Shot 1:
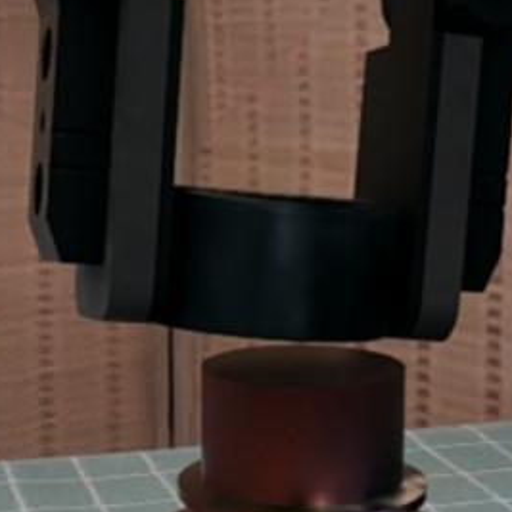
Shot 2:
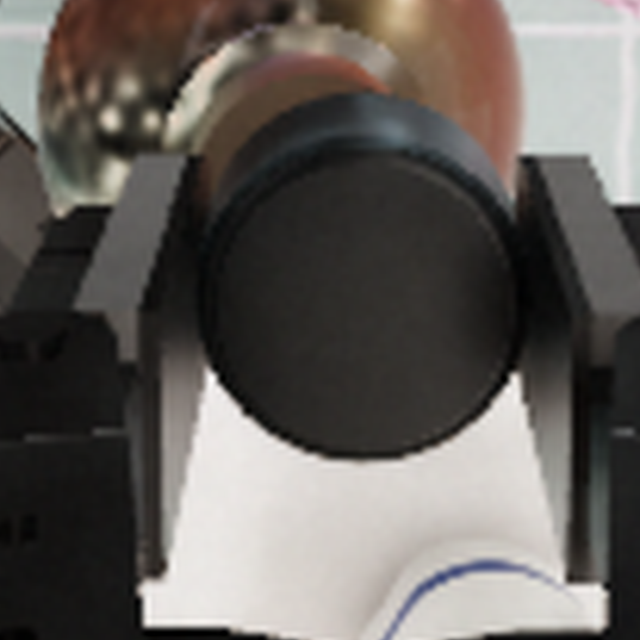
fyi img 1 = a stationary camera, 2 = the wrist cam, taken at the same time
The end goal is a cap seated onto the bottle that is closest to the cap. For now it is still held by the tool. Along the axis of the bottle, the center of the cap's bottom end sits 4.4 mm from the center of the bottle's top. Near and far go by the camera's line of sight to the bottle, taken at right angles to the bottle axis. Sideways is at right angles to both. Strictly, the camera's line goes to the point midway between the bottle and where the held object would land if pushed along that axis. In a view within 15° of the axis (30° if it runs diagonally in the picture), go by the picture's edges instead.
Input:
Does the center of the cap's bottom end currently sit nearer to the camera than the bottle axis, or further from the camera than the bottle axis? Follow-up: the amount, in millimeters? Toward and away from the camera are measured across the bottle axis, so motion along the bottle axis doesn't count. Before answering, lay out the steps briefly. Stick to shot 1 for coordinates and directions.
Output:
Shot 1: leading end at [262, 326], bottle at [303, 364]
Shot 2: leading end at [360, 243], bottle at [313, 197]
Let g be the gap along the axis, d the offset away from shot 1's camera, and s the offset to the right in shot 1
s ≈ -5.1 mm
In shot 1 it looks 4.7 mm out along the axis: 0.98 g + 0.22 d = 4.7
In shot 2 it looks 5.6 mm out along the axis: 0.26 g + 0.78 d - 0.57 s = 5.6
Solving: g = 4.3 mm, d = 2.0 mm
Final answer: Further, 2.0 mm
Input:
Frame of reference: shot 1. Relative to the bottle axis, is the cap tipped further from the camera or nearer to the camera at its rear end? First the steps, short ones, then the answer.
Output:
If it were straight, the cap would be seen about 79° from end-on
It's seen about 84° from end-on
Its rear end leans 84 - 79 = 5° further from the camera, so its leading end points nearer to the camera
Final answer: Further
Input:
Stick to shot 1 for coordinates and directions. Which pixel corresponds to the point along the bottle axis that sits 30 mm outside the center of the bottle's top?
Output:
[306, 120]
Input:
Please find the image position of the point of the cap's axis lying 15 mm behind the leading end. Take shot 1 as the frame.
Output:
[272, 205]
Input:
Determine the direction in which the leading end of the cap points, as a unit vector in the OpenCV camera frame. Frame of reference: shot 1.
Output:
[-0.08, 0.99, 0.07]
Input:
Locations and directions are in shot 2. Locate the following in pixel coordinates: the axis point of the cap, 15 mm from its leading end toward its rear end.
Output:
[363, 302]
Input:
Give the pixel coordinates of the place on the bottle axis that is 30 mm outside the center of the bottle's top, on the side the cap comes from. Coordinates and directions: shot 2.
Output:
[345, 290]
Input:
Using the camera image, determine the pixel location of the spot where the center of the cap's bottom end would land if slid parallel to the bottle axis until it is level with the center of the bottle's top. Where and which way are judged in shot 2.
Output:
[355, 230]
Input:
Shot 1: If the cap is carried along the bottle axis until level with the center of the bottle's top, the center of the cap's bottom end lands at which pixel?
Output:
[262, 361]
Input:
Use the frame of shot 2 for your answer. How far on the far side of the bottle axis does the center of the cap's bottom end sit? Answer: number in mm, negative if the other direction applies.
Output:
+4.7
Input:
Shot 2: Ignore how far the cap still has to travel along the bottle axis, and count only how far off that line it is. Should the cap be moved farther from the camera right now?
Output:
No
